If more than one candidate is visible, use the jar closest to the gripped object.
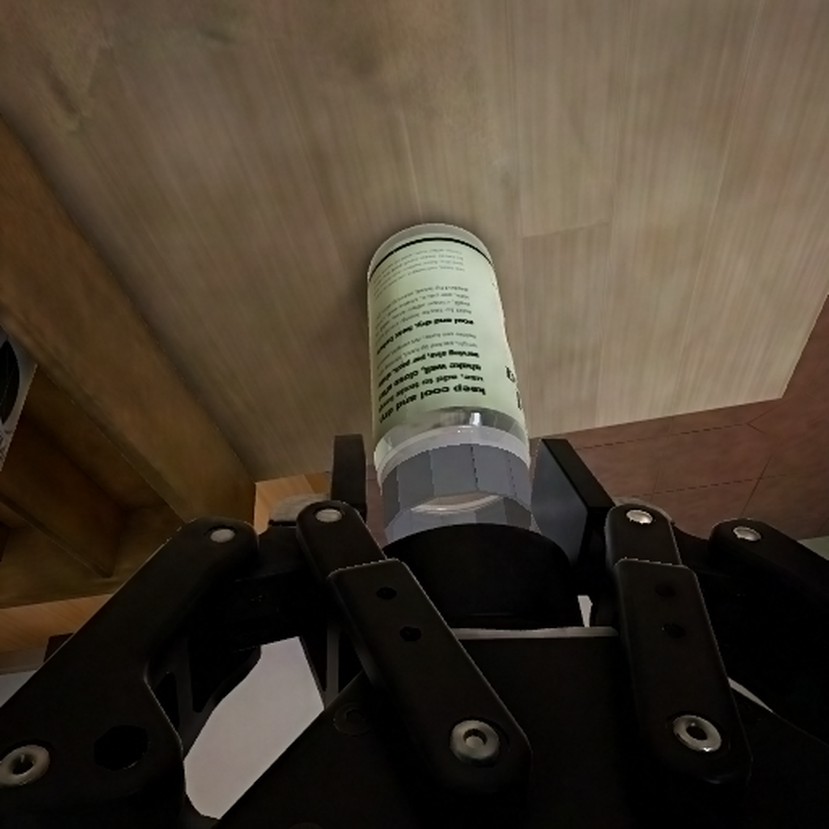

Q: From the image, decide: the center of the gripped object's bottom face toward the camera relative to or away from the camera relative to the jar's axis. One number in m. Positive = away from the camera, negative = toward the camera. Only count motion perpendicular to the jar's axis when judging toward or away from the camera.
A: -0.027
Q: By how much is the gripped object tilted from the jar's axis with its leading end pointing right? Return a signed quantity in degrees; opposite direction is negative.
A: 0
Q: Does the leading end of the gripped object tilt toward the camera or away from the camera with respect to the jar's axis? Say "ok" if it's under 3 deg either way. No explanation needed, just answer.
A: away
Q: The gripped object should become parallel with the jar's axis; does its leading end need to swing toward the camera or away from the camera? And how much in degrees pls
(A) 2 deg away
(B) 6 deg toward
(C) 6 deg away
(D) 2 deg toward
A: B
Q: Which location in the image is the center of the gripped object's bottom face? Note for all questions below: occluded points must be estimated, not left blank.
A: [461, 583]
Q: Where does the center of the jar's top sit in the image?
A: [461, 529]
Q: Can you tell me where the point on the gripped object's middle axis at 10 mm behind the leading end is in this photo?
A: [466, 625]
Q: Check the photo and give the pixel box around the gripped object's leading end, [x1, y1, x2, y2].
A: [352, 522, 570, 632]
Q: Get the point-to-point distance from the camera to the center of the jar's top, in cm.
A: 19.2 cm
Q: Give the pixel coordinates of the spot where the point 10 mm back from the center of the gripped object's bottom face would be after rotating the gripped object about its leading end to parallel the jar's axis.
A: [467, 627]
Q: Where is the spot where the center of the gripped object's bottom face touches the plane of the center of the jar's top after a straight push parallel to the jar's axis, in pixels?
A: [448, 480]
